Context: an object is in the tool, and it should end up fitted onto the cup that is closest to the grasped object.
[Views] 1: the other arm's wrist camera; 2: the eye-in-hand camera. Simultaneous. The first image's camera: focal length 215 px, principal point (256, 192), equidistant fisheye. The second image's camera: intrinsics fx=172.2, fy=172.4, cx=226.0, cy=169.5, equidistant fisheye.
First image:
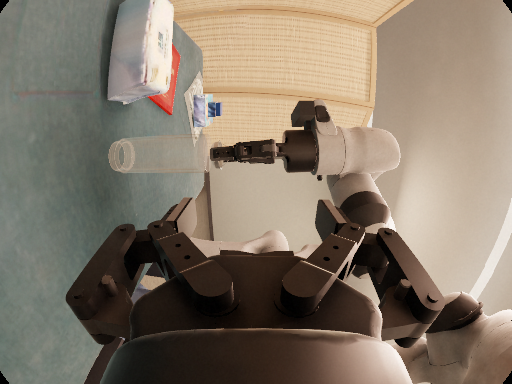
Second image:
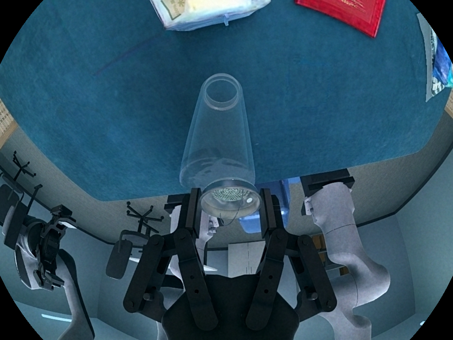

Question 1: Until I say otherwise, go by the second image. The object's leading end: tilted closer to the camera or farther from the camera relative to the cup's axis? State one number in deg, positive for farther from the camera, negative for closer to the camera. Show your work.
If it were straight, the object would be seen about 58° from end-on
It's seen about 55° from end-on
Its back end leans 58 - 55 = 3° closer to the camera, so its leading end points farther from the camera
Answer: 3
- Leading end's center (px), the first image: (212, 155)
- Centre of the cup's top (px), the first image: (208, 153)
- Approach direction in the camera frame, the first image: [-1.00, -0.02, 0.00]
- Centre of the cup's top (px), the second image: (216, 183)
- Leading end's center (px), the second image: (230, 190)
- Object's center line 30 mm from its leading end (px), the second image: (230, 222)
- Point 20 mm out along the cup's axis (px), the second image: (216, 203)
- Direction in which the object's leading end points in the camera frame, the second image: [0.00, -0.75, 0.67]
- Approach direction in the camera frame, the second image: [0.00, -0.78, 0.63]
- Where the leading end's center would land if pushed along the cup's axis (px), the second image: (230, 185)
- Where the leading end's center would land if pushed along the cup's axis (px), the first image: (209, 155)
